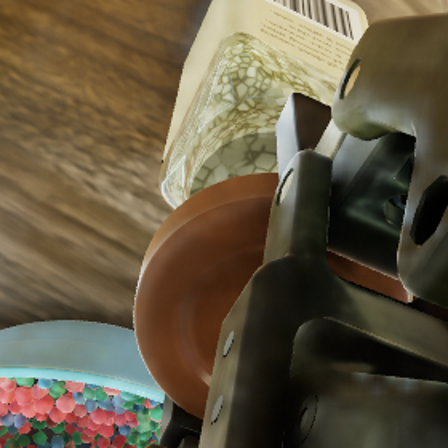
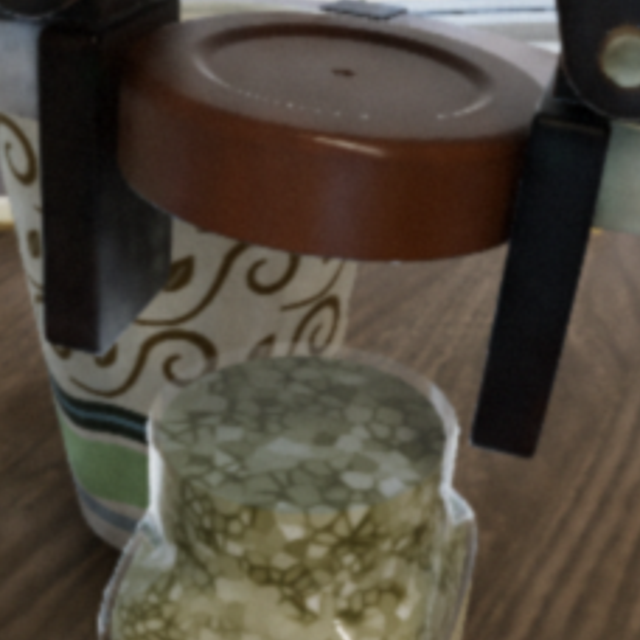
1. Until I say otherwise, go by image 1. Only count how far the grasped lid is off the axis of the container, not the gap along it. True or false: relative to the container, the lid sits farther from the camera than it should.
False
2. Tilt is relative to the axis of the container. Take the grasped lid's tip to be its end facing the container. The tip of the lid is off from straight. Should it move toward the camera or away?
toward
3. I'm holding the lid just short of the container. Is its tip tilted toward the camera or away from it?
Away from the camera.
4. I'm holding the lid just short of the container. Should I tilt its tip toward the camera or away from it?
Toward the camera.
